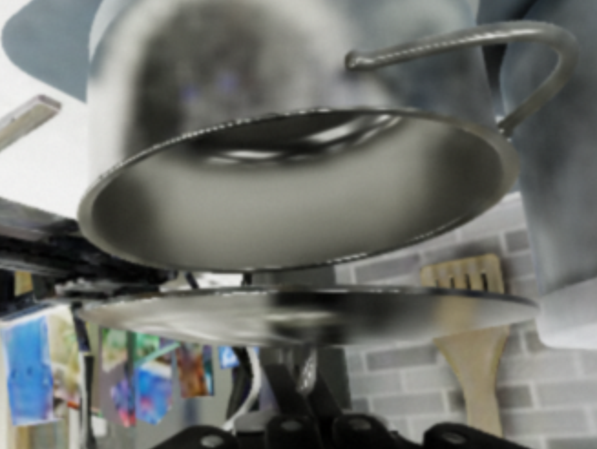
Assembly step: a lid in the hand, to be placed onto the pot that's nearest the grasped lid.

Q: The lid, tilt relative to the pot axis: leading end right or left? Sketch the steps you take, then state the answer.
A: Leading end at [295, 316]
10 mm back along its center line: [296, 352]
If it were straight, that would be at [299, 352]
The difference has a component of 3.1 px left
At about 3.62 px/mm, that's 3.1 / 3.62 = 0.9 mm
Its back end leans asin(0.9 / 10) = 5° that way, so its leading end points right
Final answer: Right
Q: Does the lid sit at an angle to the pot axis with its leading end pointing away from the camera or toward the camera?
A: Toward
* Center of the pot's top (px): [288, 221]
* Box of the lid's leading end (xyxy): [78, 283, 539, 332]
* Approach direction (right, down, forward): [-0.06, -0.97, 0.24]
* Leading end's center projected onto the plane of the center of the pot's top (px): [286, 222]
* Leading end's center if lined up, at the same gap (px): [298, 316]
